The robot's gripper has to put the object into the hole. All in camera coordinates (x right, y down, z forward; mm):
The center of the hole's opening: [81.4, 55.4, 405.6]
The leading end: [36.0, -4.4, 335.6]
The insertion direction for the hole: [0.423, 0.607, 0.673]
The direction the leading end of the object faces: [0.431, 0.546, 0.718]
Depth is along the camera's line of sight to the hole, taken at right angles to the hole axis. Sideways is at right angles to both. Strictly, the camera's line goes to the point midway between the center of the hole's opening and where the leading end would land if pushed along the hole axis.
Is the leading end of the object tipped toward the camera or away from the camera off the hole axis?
Away

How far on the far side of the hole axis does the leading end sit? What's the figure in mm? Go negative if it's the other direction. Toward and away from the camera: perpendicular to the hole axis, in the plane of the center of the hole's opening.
-1.7

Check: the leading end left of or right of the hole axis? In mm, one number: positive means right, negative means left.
-2.9
